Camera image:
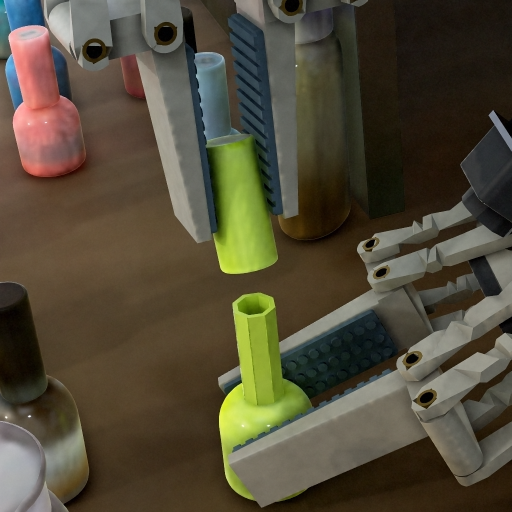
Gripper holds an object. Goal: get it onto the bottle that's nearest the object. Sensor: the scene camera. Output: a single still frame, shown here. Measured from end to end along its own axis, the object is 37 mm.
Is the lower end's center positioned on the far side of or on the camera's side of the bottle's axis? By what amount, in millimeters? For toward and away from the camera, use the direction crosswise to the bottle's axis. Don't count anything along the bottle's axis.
Far side, 0.6 mm
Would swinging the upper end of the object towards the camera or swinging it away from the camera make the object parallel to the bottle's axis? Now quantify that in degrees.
Towards, 19 deg
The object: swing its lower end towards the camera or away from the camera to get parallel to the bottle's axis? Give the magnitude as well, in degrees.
Away, 19 deg
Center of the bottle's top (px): (253, 305)
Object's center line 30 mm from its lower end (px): (228, 163)
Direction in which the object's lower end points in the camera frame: [0.20, 0.95, 0.25]
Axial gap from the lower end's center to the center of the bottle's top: 13.5 mm
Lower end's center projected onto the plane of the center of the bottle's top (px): (254, 303)
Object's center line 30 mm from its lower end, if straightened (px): (239, 174)
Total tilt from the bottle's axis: 19 deg
